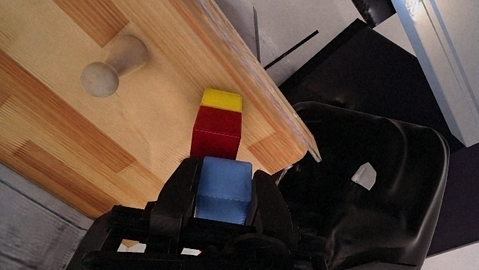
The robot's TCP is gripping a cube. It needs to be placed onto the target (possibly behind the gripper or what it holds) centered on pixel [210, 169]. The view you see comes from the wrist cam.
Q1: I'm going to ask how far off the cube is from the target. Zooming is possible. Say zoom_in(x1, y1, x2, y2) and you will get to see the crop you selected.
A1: zoom_in(140, 70, 290, 220)
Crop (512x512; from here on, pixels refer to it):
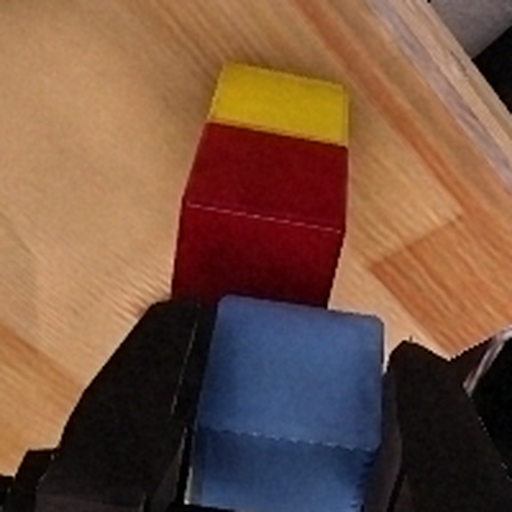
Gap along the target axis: 4 mm
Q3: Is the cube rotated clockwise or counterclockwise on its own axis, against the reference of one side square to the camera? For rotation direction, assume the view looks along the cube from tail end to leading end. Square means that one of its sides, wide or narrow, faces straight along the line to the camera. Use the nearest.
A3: Clockwise
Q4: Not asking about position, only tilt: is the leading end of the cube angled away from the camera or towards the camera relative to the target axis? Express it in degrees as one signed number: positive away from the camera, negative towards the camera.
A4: -8
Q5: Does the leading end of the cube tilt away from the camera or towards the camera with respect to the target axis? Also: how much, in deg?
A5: Towards, 8 degrees
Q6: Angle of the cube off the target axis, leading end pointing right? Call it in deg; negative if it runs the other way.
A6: +1
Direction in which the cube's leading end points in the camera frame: [0.05, -0.67, 0.74]
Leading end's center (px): [293, 355]
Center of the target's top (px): [241, 340]
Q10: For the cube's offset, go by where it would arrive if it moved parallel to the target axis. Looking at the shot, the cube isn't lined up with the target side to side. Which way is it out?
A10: Right
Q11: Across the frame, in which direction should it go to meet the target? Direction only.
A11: left
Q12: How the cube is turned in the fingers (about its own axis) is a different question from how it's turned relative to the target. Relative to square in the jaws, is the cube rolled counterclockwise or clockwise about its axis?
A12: Counterclockwise
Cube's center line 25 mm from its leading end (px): [280, 469]
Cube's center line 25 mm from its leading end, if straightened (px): [284, 457]
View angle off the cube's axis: 50 degrees
